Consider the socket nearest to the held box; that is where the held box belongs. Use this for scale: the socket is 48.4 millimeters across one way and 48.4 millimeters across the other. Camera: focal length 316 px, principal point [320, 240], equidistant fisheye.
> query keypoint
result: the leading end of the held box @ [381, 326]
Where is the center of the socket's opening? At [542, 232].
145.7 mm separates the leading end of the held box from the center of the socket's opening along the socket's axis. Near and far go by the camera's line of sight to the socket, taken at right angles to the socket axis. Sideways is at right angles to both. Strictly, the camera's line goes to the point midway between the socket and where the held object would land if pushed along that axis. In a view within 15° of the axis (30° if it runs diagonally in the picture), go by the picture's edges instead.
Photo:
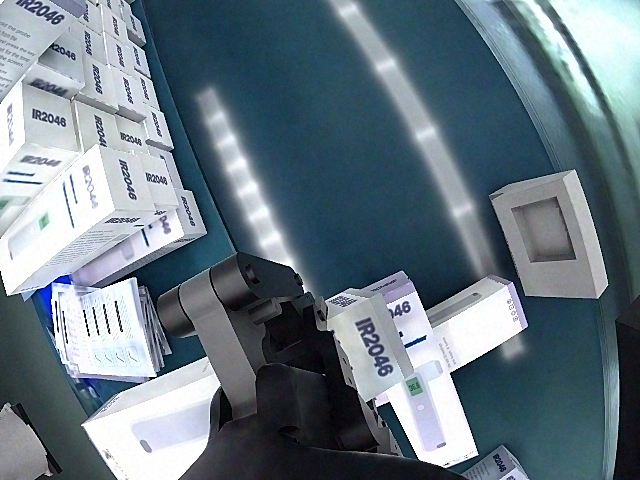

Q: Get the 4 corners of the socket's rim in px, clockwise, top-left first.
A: [510, 208], [556, 196], [576, 259], [530, 262]
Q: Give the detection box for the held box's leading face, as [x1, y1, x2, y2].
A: [351, 287, 415, 371]
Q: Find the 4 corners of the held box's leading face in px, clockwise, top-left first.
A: [351, 287], [381, 291], [415, 371], [380, 351]
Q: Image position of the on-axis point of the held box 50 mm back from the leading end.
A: [301, 369]
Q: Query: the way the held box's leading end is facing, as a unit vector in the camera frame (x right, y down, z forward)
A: [0.88, -0.41, 0.23]
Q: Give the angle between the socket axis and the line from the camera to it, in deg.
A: 41°
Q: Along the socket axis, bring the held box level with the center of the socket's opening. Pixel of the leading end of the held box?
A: [534, 224]
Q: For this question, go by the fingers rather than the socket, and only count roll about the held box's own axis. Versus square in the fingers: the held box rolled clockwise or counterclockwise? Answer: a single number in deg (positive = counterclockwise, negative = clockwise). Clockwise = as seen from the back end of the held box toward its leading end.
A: +2
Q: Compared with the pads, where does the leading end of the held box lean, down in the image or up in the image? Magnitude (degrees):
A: Down, 4°
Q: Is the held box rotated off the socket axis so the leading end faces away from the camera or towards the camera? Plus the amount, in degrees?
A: Away, 1°
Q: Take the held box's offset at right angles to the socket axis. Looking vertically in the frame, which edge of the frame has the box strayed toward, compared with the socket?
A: The top edge
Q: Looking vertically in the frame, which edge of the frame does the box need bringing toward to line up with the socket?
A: The bottom edge
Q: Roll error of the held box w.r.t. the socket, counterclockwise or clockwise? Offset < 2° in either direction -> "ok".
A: ok
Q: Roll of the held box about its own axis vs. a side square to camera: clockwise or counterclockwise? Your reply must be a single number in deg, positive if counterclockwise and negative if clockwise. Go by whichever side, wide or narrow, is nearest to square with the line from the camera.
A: -19
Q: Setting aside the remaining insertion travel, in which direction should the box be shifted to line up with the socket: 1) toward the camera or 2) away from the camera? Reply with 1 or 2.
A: 1
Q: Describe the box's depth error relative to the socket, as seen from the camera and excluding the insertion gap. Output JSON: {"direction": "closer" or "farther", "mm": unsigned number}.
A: {"direction": "farther", "mm": 2.9}
